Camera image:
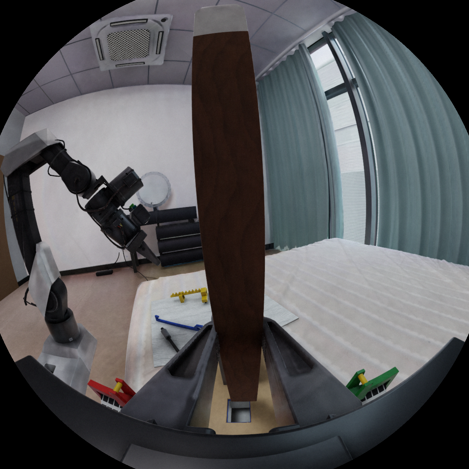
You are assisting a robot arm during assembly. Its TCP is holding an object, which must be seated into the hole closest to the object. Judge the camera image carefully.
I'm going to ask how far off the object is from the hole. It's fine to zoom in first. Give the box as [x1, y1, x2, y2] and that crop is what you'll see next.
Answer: [170, 330, 280, 440]
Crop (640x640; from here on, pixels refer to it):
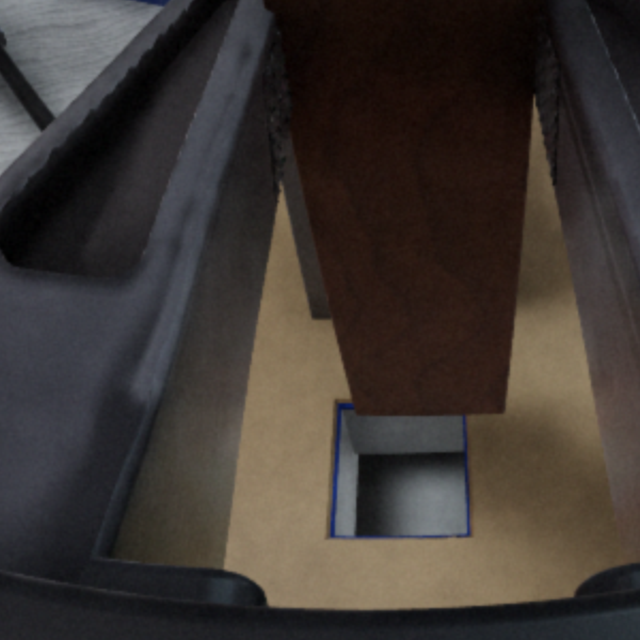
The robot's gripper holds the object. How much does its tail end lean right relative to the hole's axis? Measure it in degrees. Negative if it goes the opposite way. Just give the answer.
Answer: 1
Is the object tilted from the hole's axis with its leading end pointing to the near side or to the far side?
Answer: Far side
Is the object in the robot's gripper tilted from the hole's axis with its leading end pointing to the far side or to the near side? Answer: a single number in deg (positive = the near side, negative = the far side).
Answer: -7
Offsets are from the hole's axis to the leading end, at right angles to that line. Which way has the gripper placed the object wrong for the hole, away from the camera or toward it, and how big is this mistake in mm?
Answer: Away from the camera, 4.0 mm.
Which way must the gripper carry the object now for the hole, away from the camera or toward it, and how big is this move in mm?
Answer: Toward the camera, 4.0 mm.
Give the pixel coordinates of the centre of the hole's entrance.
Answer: (400, 466)
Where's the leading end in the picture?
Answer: (431, 360)
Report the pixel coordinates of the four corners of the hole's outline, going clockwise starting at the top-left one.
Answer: (335, 399), (466, 396), (472, 535), (326, 538)
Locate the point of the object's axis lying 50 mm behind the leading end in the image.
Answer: (422, 219)
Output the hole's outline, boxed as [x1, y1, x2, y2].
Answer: [326, 396, 472, 538]
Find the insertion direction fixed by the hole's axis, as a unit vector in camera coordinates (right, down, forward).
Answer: [0.08, 0.98, 0.17]
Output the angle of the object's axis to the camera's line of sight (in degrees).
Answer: 22°
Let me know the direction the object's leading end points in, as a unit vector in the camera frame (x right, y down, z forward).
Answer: [0.06, 0.96, 0.29]
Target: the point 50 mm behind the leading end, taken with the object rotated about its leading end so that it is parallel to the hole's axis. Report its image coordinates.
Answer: (412, 184)
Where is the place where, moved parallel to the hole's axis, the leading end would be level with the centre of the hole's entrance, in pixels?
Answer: (440, 444)
